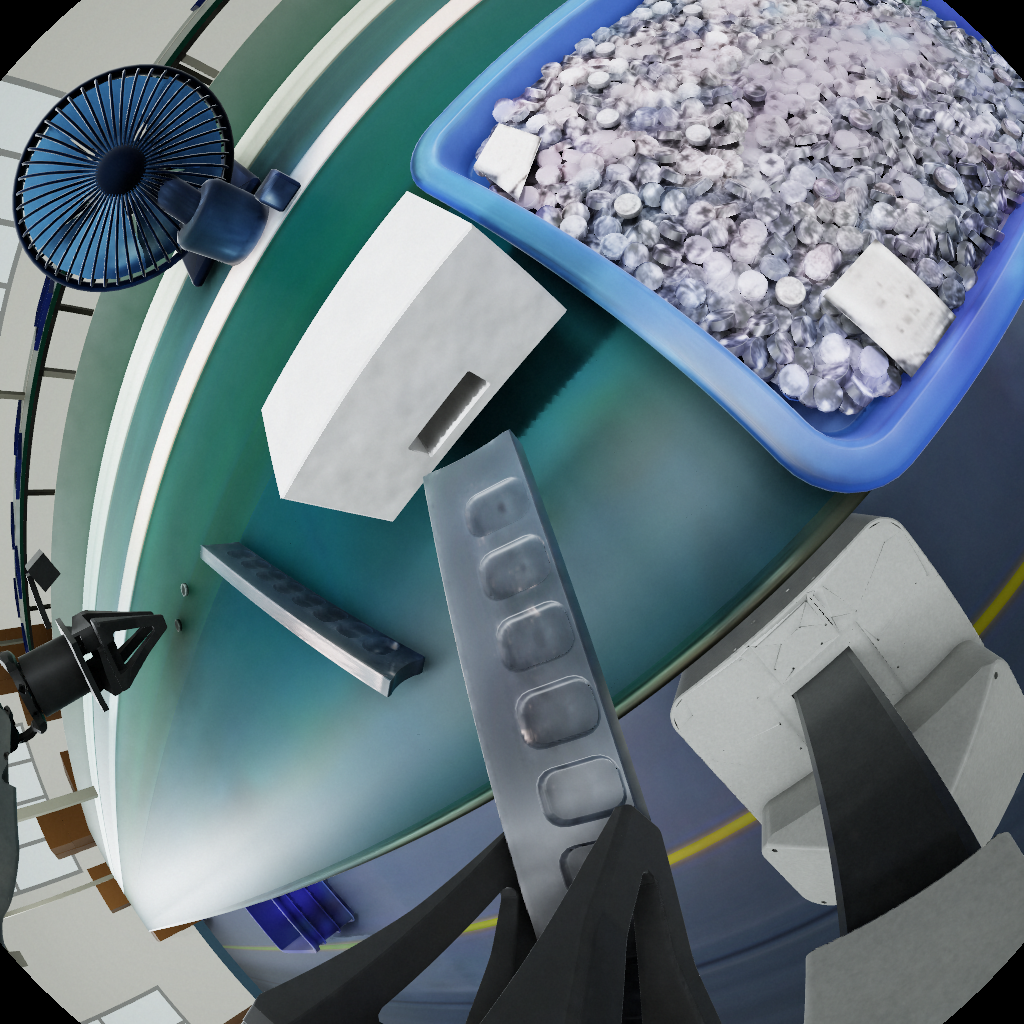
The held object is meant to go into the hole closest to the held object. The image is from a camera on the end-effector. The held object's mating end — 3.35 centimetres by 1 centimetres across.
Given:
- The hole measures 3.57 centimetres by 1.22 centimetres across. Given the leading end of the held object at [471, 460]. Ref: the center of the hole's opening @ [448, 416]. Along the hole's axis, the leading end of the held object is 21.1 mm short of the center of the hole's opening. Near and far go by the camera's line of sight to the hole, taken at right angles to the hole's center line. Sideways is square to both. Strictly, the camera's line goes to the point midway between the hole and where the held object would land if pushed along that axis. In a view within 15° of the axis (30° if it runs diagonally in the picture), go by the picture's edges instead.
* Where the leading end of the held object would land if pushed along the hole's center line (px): [445, 422]

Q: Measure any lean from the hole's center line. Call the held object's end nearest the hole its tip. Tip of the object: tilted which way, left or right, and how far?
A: 15° to the right

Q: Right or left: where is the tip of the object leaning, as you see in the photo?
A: right
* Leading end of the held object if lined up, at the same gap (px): [475, 453]
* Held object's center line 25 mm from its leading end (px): [488, 522]
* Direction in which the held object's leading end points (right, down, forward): [-0.25, -0.81, 0.53]

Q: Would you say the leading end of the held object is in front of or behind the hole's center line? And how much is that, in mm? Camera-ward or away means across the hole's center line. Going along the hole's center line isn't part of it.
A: Behind, 2 mm

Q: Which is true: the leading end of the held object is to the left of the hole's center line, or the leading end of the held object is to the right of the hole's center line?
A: Left

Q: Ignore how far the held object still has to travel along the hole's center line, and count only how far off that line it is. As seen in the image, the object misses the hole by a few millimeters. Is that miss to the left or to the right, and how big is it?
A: To the left, 2 mm
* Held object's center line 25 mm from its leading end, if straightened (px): [508, 513]

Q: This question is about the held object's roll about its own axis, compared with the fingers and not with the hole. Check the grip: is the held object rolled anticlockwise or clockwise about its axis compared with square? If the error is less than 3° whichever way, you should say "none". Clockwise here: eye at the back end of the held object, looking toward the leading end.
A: Clockwise
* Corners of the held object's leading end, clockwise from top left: [421, 476], [509, 427], [522, 444], [438, 489]

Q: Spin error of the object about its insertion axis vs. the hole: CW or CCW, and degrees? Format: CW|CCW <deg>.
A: CW 15

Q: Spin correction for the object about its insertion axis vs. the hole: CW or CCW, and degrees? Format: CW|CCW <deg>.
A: CCW 15
